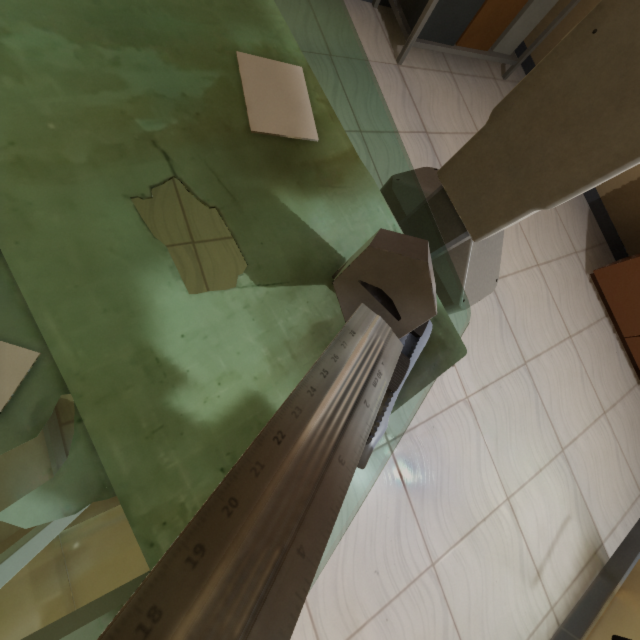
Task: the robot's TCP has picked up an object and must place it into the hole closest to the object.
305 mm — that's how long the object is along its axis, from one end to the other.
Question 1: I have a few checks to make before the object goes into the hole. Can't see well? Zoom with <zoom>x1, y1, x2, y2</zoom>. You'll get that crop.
<zoom>110, 270, 470, 630</zoom>
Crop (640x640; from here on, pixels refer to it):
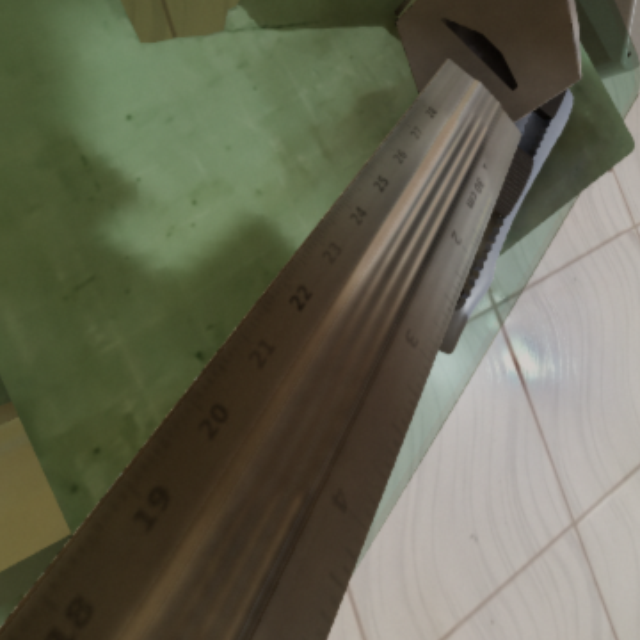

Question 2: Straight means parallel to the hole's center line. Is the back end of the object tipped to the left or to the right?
left

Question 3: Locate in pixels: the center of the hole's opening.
(484, 49)

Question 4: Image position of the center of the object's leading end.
(487, 95)

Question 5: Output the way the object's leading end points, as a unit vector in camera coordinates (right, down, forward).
[0.44, -0.46, 0.77]

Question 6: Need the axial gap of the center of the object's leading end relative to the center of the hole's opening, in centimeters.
2.8 cm

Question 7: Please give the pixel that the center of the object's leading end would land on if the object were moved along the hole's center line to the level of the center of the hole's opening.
(497, 55)

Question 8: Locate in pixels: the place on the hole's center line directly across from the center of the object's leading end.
(471, 89)

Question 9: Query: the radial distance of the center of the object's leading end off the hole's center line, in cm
0.5 cm
